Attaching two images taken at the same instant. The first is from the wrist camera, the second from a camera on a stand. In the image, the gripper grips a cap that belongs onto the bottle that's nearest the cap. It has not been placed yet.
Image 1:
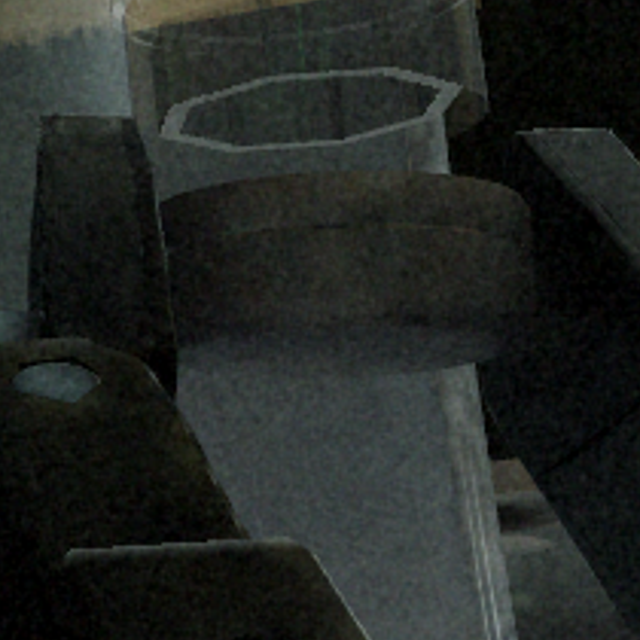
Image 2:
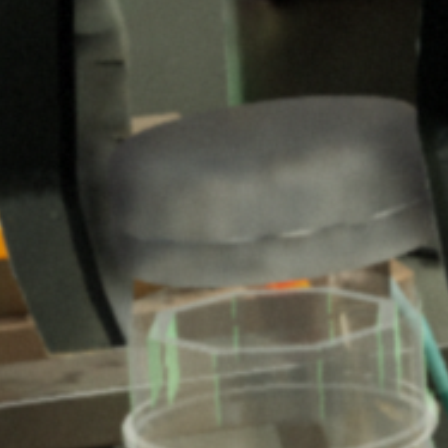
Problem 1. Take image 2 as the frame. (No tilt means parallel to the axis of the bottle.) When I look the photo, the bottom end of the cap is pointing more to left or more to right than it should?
right
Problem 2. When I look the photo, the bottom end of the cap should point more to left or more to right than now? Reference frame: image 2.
left
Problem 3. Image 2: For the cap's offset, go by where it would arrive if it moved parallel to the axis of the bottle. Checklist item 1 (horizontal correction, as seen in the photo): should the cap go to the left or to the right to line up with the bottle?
Left
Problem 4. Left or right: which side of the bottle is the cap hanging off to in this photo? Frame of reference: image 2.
right
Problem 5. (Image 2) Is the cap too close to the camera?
Yes.
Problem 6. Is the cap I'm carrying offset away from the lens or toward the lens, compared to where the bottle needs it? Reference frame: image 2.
It's offset toward the lens.
